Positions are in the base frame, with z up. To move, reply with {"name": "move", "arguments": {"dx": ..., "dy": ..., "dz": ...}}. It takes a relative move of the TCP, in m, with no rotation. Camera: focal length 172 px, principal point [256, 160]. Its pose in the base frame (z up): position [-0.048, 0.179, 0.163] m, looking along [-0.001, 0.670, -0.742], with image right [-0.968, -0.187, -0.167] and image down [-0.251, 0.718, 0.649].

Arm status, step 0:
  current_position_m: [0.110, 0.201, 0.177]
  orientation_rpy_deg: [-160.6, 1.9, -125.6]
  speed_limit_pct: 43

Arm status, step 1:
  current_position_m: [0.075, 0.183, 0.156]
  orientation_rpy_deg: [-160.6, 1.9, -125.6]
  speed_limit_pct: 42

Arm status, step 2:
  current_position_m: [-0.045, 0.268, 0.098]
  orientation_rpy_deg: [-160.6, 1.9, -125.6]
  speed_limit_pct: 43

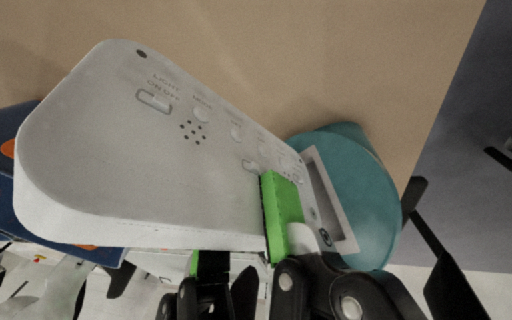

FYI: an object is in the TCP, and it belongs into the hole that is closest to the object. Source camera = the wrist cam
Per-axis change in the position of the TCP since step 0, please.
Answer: [-0.155, 0.067, -0.079]
